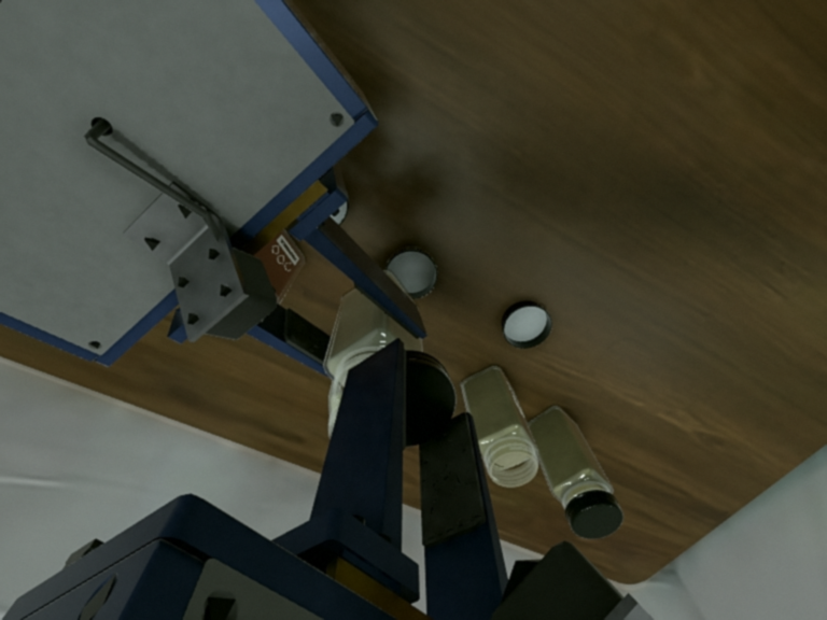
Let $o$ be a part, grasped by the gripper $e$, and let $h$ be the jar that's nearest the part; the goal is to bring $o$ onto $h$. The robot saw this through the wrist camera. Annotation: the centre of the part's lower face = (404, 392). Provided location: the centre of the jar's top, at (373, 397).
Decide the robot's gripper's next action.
Swing the part's tail end 10 deg left and 6 deg farther from the camera, pivoting on its leading end. Move the part 14.2 mm left and 6.9 mm farther from the camera. Then guide it straight on.
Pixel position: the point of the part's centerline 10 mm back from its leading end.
(409, 404)
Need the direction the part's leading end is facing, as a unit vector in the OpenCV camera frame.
[-0.21, -0.34, 0.92]
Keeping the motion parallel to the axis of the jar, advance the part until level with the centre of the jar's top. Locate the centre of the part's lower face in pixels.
(404, 385)
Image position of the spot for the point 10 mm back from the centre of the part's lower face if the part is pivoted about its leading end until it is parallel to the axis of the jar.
(405, 406)
